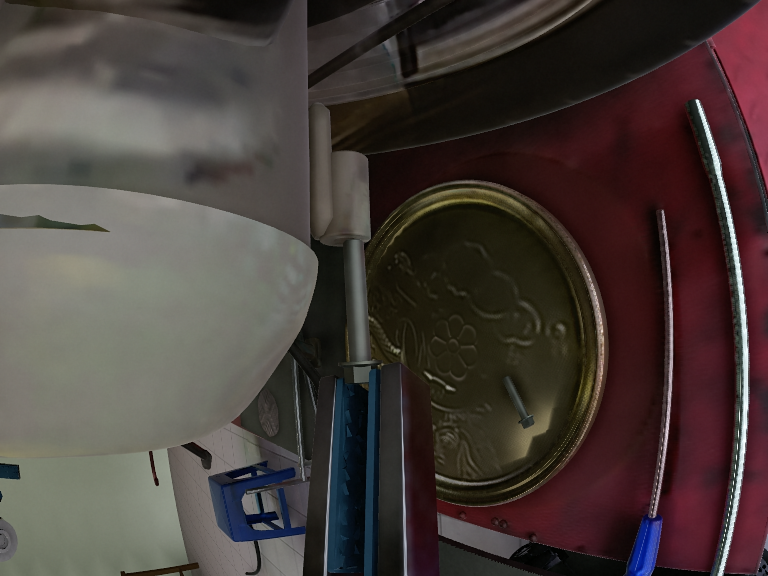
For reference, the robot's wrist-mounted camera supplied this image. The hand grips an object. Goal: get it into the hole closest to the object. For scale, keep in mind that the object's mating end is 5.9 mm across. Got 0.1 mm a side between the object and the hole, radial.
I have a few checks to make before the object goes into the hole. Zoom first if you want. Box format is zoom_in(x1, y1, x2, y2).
zoom_in(310, 190, 450, 330)
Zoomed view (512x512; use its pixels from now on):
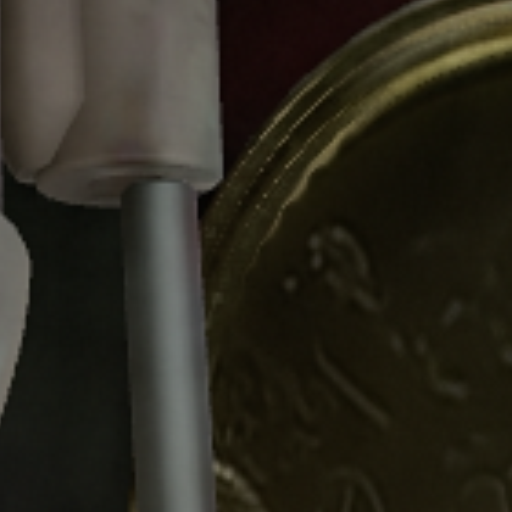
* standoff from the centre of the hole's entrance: 1 mm
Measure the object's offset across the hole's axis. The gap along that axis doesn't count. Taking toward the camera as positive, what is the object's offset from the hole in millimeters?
3 mm
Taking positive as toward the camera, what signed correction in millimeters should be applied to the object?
-3 mm
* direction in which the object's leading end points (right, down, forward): [-0.07, -0.98, 0.21]
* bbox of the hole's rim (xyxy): [88, 176, 168, 196]
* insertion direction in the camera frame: [-0.06, -0.99, 0.13]
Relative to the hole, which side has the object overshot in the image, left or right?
Right
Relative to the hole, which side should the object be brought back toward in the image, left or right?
Left
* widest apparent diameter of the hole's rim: 80 px
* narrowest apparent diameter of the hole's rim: 20 px
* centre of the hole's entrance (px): (128, 186)
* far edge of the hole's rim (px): (129, 196)
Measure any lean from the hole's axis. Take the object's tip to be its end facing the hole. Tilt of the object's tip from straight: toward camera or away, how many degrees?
Away, 5°
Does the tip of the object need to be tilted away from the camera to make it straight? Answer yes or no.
no
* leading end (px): (157, 187)
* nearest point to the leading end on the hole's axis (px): (129, 197)
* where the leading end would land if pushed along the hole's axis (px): (157, 176)
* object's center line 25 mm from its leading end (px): (176, 506)
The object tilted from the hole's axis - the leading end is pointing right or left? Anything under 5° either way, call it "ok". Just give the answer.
ok
